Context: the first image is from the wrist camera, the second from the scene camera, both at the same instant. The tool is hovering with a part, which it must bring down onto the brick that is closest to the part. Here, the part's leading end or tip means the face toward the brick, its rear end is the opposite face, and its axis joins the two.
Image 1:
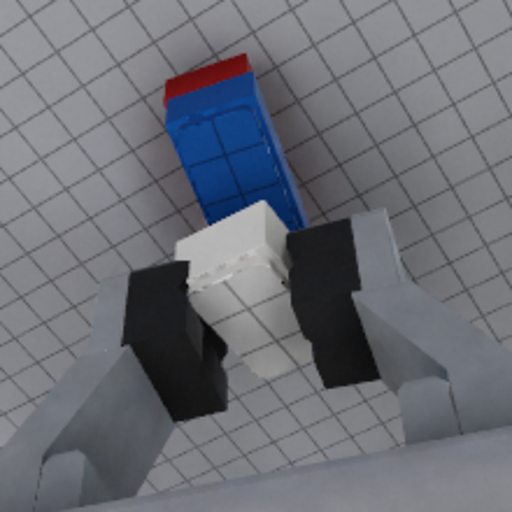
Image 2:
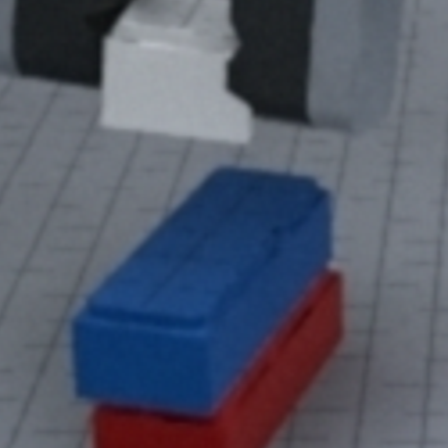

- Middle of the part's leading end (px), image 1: [260, 270]
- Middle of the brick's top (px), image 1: [257, 232]
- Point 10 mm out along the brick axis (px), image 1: [259, 265]
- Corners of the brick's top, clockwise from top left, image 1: [170, 132], [251, 105], [333, 321], [261, 341]
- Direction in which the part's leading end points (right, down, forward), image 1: [0.03, -0.61, 0.79]
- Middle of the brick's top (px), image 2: [209, 233]
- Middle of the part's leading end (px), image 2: [187, 111]
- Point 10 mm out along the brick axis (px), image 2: [206, 154]
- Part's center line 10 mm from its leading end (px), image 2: [192, 24]
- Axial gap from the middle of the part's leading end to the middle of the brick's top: 16.0 mm
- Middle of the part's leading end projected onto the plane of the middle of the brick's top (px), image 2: [192, 242]
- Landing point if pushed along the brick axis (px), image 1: [256, 216]
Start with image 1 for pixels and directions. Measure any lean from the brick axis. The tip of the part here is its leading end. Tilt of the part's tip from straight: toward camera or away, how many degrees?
Toward, 8°
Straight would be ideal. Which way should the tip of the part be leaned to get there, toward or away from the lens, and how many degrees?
Away from the lens, 8°
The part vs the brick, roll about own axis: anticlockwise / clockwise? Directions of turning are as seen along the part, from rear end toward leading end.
Anticlockwise
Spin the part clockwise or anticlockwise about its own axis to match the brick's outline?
Clockwise
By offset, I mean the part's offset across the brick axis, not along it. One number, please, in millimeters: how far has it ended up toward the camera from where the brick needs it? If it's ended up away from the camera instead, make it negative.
+3.2 mm
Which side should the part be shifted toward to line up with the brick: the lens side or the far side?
the far side
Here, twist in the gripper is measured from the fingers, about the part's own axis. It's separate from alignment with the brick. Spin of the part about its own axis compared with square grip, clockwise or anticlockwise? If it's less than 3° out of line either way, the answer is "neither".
Anticlockwise
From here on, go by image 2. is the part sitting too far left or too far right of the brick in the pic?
too far left
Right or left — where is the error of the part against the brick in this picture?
Left
